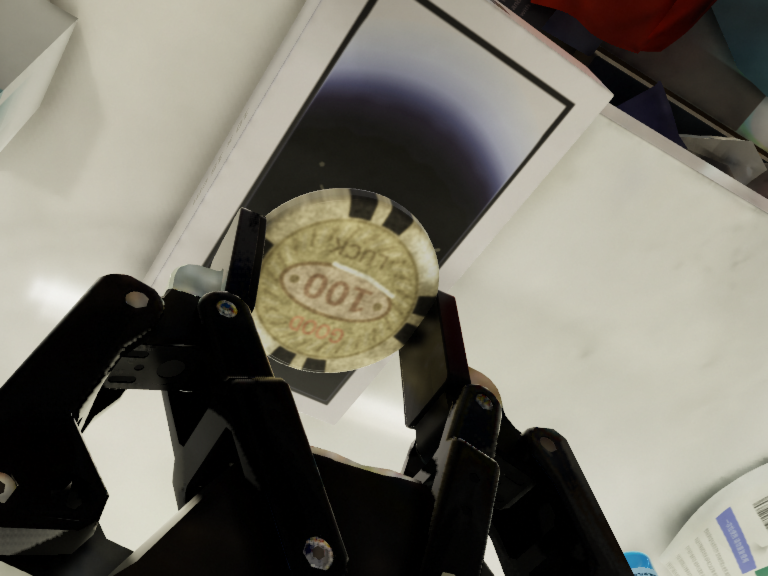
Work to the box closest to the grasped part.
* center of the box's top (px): [349, 227]
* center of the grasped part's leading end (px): [334, 280]
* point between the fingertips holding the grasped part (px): [336, 270]
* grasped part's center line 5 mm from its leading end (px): [335, 290]
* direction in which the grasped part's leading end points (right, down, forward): [-0.10, -0.56, 0.82]
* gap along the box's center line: 55 mm
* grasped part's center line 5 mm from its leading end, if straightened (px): [335, 290]
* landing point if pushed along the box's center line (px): [328, 189]

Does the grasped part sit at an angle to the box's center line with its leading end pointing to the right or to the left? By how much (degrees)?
0°

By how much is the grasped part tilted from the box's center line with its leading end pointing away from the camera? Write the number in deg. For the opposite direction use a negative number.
1

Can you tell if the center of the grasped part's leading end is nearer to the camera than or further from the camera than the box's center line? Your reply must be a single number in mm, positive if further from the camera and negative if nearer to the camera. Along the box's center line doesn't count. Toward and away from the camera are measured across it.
-15
